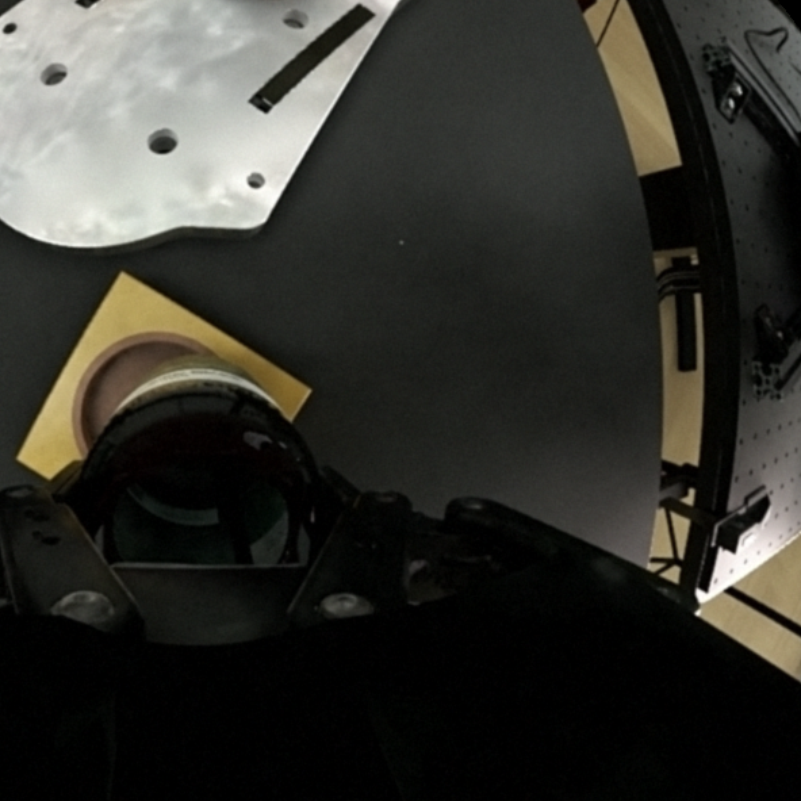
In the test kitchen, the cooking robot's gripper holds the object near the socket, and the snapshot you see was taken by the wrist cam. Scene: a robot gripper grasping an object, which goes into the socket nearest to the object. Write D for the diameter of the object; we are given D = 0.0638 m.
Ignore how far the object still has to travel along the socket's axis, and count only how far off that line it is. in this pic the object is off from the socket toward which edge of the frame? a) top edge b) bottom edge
b
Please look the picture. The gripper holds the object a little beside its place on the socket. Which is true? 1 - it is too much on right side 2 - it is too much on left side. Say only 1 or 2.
1
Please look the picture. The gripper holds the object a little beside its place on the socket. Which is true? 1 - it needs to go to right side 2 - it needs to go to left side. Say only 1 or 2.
2
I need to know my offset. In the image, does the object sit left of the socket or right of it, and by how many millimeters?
Right of it, 17.1 mm
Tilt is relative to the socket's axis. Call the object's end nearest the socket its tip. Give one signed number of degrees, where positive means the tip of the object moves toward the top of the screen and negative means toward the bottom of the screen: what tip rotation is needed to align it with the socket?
-4.6
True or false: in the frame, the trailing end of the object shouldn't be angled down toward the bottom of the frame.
True
